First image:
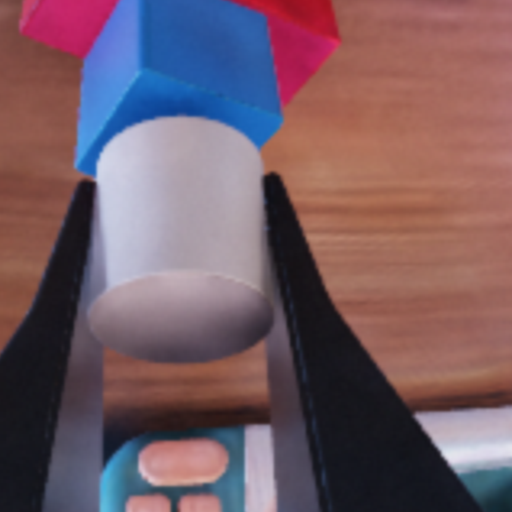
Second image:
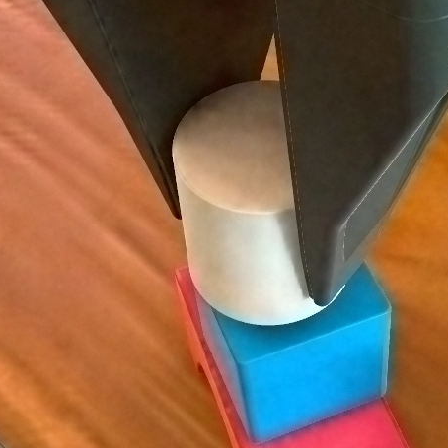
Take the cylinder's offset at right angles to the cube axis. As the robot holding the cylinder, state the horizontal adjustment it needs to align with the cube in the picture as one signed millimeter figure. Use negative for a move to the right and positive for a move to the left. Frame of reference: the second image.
-2.4 mm
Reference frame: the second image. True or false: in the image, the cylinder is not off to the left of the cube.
False
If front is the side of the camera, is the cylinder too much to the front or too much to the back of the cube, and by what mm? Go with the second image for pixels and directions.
Too much to the front, 2.1 mm.
